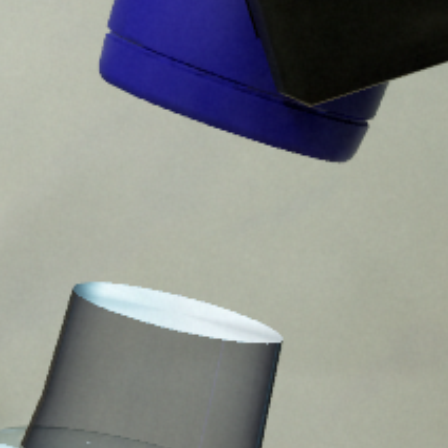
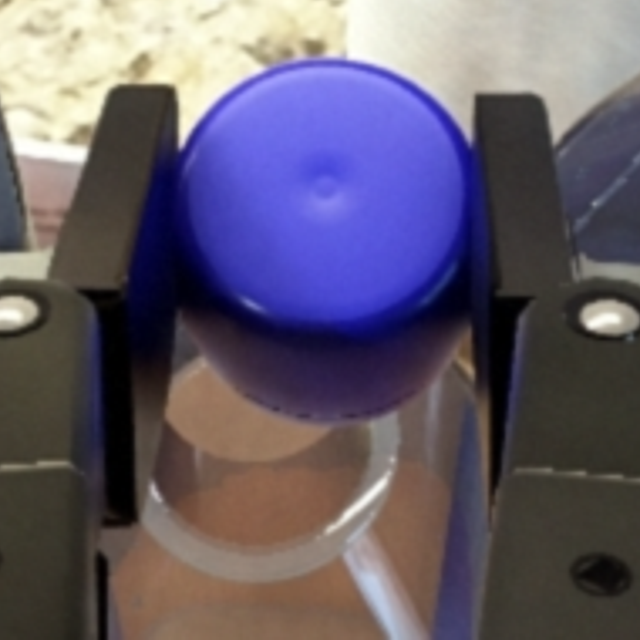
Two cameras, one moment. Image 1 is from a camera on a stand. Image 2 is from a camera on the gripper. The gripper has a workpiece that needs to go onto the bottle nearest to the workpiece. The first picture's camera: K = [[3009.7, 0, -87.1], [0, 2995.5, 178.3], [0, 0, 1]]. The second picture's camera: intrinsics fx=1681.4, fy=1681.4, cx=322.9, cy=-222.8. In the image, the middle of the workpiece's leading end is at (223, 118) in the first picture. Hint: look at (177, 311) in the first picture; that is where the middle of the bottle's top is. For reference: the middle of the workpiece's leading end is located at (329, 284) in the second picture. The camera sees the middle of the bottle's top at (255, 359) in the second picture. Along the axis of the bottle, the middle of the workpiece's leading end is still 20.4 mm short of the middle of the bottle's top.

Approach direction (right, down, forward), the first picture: [-0.22, 0.97, 0.13]
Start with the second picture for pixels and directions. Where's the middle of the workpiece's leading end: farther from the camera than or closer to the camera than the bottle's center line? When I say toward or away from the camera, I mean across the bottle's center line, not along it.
Closer
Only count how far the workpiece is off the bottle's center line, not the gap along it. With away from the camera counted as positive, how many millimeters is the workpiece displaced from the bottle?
-2 mm
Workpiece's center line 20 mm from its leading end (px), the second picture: (325, 196)
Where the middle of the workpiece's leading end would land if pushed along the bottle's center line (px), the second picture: (327, 377)
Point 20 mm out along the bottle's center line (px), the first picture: (222, 129)
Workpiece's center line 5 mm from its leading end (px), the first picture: (238, 74)
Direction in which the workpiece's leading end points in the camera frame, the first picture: [-0.32, 0.94, 0.14]
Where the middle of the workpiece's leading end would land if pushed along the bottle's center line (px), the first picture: (178, 299)
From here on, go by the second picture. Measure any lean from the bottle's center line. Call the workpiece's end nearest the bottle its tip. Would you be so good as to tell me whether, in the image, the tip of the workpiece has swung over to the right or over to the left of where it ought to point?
It has swung 1.5° over to the right.
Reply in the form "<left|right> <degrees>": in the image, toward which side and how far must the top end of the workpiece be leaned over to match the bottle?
right 1.5
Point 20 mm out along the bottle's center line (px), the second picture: (251, 268)
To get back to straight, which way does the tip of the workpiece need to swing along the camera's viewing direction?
Toward the camera
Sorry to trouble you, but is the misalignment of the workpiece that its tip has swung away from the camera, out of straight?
Yes
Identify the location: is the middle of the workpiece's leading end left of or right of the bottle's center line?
Right
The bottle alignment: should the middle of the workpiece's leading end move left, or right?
Left
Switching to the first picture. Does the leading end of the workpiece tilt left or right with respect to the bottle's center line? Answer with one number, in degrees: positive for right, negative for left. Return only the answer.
-6.0
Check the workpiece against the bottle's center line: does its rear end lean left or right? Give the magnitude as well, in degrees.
Right, 6.0°
